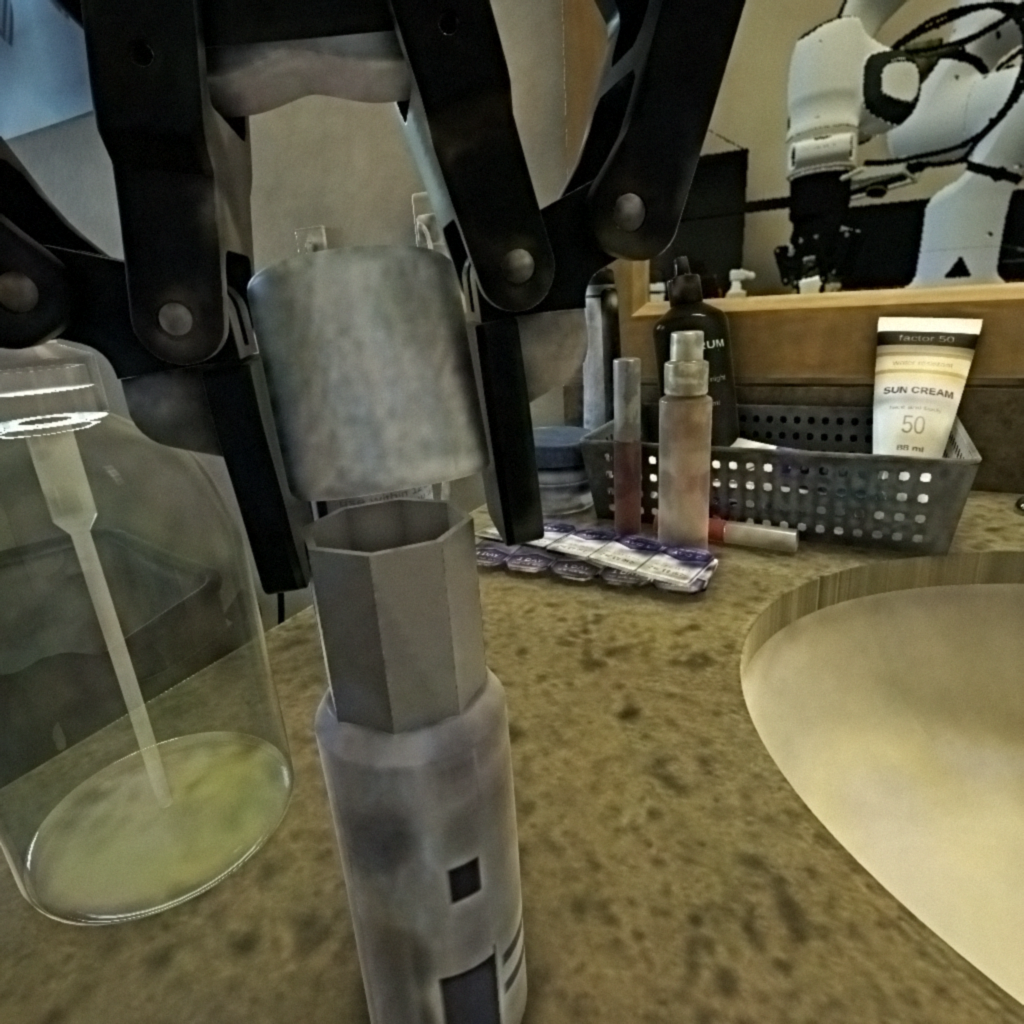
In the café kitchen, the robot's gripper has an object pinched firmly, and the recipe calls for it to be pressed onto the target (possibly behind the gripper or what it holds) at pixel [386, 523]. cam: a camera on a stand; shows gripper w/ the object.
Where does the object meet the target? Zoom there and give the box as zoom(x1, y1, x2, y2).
zoom(230, 280, 650, 700)
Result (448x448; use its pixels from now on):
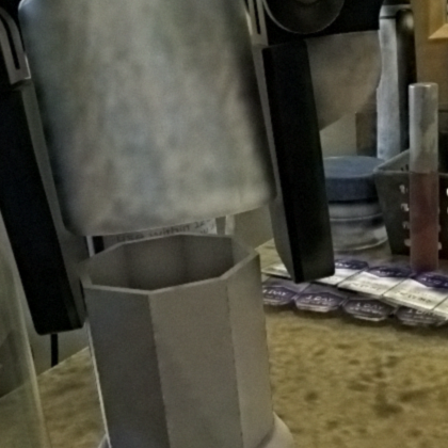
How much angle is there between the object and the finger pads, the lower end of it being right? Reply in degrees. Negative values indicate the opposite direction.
-1
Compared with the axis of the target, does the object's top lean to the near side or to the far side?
far side
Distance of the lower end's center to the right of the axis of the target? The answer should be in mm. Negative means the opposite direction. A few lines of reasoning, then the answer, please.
Lower end at [176, 217], target at [167, 259]
Gap along the axis ≈ 6.0 mm
Pushed straight on, it lands at [180, 251]
Its miss has a component of 14.3 px right
Scale that way ≈ 6.12 px/mm
Offset = 14.3 / 6.12 = 2.3 mm
Answer: 2.3
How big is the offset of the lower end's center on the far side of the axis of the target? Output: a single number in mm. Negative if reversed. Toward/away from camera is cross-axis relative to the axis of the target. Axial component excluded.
3.1
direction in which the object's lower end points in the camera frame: [0.15, 0.98, 0.15]
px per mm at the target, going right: 6.2
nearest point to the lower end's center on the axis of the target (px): [162, 224]
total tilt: 11°
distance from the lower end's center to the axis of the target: 3.9 mm
